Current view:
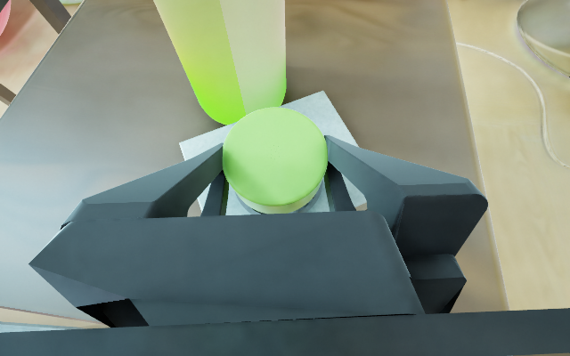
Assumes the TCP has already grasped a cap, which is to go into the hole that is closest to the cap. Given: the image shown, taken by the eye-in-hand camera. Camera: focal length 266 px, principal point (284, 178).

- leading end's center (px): (276, 169)
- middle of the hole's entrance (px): (278, 177)
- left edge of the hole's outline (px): (237, 181)
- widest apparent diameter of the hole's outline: 81 px
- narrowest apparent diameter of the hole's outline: 74 px
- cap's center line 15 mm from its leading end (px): (275, 158)
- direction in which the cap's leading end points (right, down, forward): [0.01, 0.31, 0.95]
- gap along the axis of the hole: 22.4 mm
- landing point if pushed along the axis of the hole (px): (277, 184)

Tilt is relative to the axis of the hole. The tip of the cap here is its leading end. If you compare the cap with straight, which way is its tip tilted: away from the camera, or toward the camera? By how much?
Away from the camera, 5 degrees

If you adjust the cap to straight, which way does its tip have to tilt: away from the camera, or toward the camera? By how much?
Toward the camera, 5 degrees

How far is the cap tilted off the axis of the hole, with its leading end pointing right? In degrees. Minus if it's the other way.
1

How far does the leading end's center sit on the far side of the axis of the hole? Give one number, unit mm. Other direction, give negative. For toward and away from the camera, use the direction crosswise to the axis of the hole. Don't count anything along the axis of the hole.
-4.6

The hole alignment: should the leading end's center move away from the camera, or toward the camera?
away
